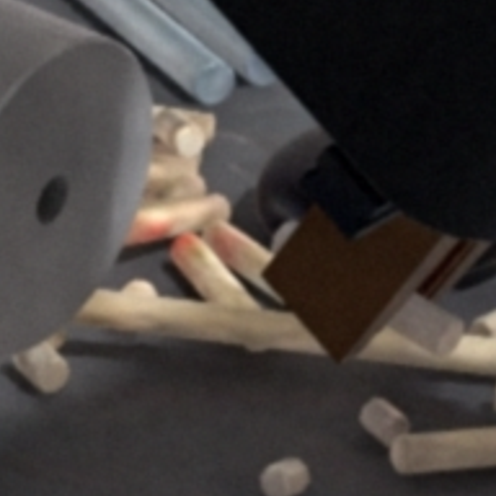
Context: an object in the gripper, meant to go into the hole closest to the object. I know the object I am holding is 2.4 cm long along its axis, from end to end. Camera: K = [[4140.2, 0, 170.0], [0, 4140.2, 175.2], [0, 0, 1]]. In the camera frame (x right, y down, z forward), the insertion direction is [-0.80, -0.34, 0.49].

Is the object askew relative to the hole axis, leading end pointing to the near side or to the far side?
Near side
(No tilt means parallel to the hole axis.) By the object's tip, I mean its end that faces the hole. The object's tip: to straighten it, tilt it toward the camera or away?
Away, by 3°.
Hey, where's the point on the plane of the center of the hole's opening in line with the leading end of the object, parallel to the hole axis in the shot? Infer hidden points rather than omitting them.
(75,148)
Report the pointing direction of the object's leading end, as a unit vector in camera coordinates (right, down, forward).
[-0.77, -0.46, 0.45]
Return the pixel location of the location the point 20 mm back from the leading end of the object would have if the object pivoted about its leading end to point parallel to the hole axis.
(433,303)
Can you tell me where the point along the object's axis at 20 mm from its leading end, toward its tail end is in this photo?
(426,324)
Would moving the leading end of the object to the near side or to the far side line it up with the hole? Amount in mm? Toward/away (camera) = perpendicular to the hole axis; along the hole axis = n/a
0 mm
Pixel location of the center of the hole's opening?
(52,200)
